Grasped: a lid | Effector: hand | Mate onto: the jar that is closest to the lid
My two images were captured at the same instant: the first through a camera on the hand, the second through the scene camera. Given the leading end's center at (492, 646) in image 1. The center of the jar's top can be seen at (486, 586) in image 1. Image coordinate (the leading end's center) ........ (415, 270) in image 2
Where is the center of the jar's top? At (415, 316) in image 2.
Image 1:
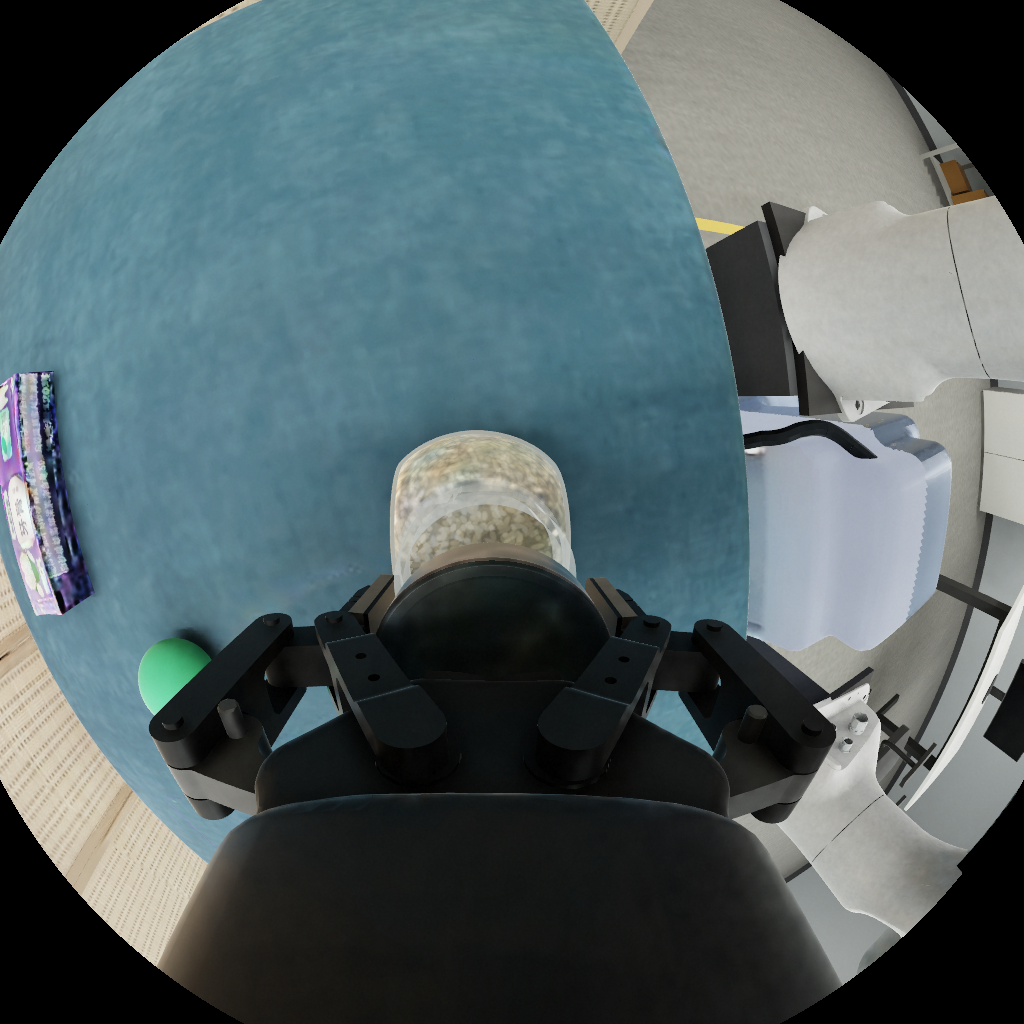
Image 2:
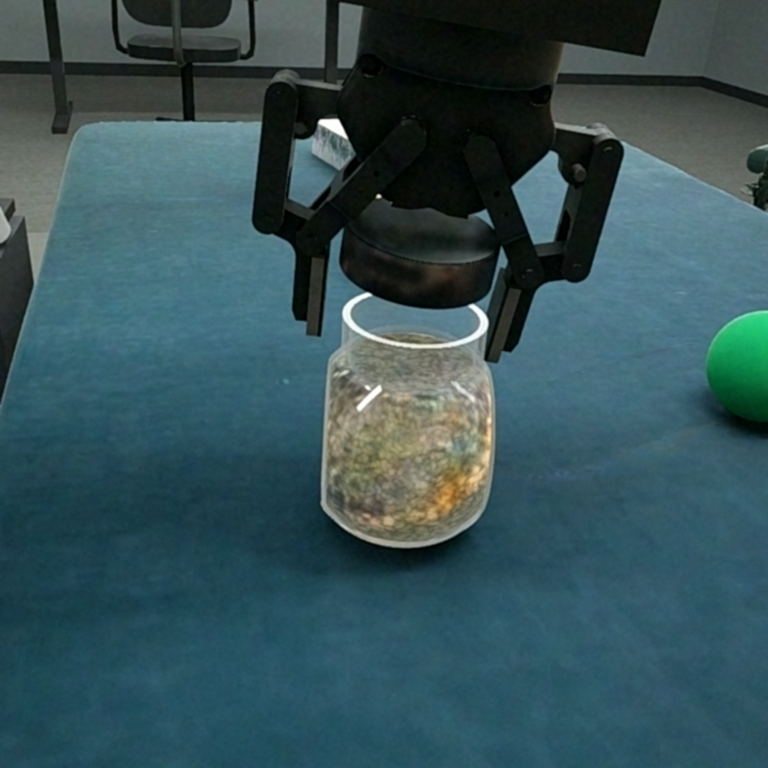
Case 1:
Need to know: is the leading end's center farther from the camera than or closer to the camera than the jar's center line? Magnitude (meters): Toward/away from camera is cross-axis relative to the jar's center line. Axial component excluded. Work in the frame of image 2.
0.014 m farther
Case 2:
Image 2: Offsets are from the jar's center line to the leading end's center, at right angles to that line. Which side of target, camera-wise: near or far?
Far.
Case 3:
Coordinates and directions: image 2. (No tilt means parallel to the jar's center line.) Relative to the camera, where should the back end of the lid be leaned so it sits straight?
Away from the camera
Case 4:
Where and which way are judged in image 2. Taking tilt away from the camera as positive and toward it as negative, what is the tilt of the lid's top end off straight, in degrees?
-6°
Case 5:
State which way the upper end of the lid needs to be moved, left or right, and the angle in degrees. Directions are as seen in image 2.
Left, 6 degrees
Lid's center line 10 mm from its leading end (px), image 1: (492, 661)
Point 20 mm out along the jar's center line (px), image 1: (492, 614)
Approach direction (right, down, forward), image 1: [-0.14, -0.23, 0.96]
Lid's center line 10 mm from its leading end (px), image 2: (419, 249)
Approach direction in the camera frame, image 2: [-0.06, 0.88, 0.47]
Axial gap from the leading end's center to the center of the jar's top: 0.015 m
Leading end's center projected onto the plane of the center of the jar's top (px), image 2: (412, 303)
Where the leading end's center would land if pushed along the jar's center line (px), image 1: (488, 622)
